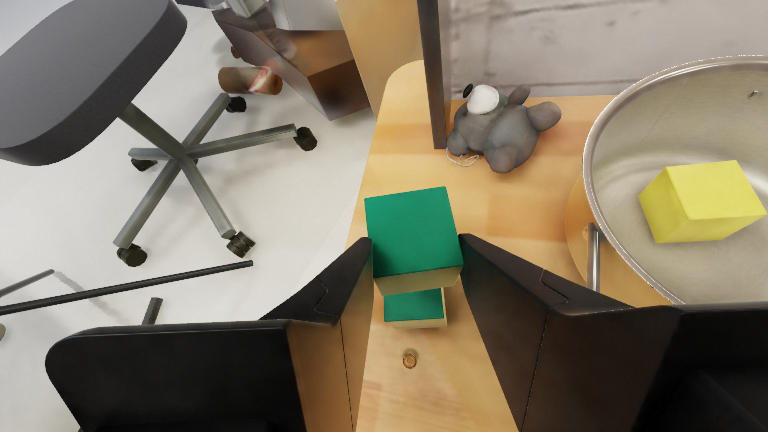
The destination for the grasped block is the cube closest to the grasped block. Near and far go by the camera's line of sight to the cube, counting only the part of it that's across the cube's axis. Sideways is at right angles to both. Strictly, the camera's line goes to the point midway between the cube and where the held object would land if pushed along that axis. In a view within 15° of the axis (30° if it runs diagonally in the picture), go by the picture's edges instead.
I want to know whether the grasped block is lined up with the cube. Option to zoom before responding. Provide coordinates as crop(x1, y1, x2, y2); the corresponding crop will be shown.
crop(340, 170, 520, 350)
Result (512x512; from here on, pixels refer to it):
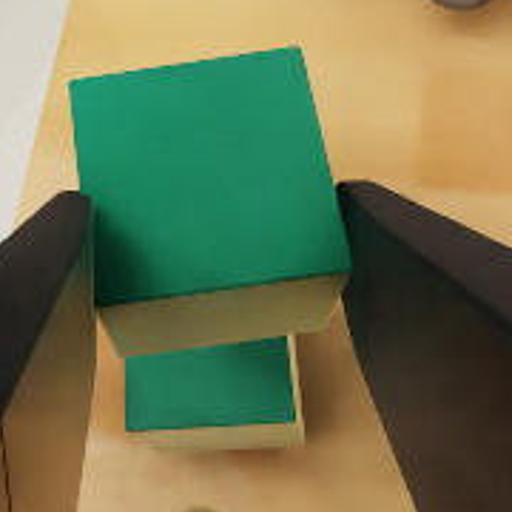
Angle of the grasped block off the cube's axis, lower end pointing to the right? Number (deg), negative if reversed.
-6
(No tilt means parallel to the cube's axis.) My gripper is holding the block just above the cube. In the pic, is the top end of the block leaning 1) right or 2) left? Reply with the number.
1
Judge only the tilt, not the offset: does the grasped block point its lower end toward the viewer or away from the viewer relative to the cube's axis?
Away
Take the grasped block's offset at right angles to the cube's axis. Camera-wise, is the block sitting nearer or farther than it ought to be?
farther
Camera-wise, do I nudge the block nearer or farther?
nearer
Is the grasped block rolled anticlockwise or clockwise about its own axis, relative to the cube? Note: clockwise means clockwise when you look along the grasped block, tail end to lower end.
Anticlockwise
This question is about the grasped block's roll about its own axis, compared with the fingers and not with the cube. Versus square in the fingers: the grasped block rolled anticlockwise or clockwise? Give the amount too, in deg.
Anticlockwise, 5°
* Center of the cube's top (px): (203,340)
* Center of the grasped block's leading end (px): (205,245)
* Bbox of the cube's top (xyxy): [120, 252, 296, 432]
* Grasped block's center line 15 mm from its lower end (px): (203,210)
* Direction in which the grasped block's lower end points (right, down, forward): [0.09, 0.43, 0.90]
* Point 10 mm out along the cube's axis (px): (194,325)
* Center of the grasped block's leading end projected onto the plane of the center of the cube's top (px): (232,307)
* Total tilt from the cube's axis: 8°
